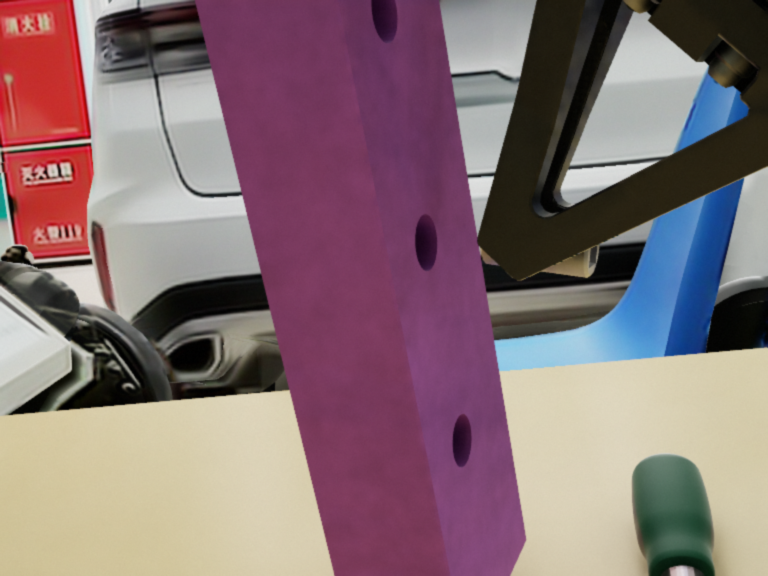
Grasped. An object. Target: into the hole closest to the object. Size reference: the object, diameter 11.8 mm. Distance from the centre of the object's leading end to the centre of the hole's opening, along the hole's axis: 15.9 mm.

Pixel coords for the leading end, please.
(488,237)

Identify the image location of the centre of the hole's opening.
(426,242)

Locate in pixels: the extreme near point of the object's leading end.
(479,237)

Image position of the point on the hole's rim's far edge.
(437,242)

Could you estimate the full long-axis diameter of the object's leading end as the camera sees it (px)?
53 px

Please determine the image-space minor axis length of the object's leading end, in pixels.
16 px

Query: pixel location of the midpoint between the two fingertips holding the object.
(507,253)

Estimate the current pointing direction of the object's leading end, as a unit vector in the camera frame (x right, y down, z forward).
[-0.91, -0.14, 0.38]

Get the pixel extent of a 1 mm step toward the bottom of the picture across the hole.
4.3

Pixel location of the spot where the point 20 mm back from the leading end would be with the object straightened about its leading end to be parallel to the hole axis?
(575,234)

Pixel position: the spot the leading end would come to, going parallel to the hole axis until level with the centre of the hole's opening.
(422,239)

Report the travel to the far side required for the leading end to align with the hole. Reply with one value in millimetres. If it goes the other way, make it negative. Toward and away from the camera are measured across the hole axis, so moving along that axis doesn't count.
2.2

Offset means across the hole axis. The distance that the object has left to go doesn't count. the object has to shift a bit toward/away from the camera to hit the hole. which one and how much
away, 2.2 mm

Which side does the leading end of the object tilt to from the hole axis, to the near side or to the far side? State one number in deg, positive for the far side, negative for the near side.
-1.8

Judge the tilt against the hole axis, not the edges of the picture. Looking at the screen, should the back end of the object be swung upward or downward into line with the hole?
upward

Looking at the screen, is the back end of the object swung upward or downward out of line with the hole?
downward
